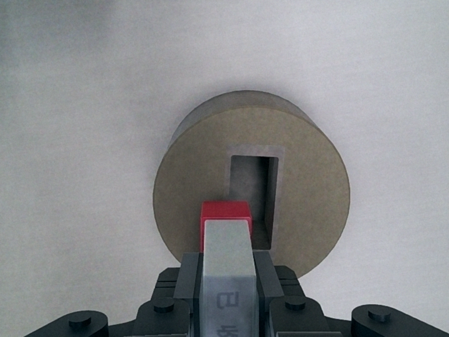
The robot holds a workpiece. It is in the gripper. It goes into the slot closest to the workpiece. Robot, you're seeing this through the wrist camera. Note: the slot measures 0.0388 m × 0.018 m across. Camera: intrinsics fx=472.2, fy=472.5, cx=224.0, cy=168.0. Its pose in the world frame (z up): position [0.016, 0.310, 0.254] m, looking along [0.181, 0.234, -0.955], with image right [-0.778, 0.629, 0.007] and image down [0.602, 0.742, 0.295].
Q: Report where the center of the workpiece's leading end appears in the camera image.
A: (224, 248)
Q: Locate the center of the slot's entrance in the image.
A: (251, 204)
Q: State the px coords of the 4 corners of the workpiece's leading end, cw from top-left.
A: (202, 200), (247, 200), (246, 294), (202, 294)
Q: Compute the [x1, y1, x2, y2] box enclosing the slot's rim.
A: [226, 154, 278, 250]
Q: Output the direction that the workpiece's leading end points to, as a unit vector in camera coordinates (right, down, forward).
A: [-0.02, -0.18, 0.98]
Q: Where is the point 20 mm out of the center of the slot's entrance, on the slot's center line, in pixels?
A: (255, 225)
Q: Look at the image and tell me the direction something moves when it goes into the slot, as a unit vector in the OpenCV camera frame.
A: [-0.01, -0.30, 0.96]
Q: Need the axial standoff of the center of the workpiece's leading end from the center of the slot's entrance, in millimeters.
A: 4.1 mm
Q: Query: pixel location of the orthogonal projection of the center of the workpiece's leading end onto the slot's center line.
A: (252, 208)
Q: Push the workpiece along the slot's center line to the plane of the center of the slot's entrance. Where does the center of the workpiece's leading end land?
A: (224, 243)
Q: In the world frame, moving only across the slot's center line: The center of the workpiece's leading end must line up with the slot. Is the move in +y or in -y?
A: -y
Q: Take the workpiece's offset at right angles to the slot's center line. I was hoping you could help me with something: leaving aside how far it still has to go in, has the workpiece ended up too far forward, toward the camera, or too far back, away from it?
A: back
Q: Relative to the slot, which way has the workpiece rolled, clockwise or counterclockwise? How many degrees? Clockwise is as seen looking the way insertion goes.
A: Counterclockwise, 2°
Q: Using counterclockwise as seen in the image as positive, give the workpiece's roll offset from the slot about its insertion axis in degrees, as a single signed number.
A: 2
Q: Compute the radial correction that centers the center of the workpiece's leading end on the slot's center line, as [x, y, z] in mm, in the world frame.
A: [-18.8, -6.6, 0.0]
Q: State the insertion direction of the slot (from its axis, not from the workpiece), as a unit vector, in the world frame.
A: [0.00, 0.00, -1.00]
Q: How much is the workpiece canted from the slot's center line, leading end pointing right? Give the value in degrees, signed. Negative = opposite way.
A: -1
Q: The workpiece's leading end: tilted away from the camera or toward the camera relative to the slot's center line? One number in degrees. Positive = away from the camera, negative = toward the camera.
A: 7
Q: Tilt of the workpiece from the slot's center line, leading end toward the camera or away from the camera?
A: Away
